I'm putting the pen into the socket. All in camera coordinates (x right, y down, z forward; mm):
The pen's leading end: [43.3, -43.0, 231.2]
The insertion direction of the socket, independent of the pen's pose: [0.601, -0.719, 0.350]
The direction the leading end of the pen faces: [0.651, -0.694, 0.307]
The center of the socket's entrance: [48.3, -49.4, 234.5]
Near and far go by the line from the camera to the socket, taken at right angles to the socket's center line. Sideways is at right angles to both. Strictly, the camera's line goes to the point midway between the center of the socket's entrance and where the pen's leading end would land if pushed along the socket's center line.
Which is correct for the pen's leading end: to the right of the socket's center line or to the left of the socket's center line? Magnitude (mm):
0 mm

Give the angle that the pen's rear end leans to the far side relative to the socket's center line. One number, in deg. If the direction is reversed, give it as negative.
+2

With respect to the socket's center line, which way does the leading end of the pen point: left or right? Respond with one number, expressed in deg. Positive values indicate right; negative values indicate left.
+3
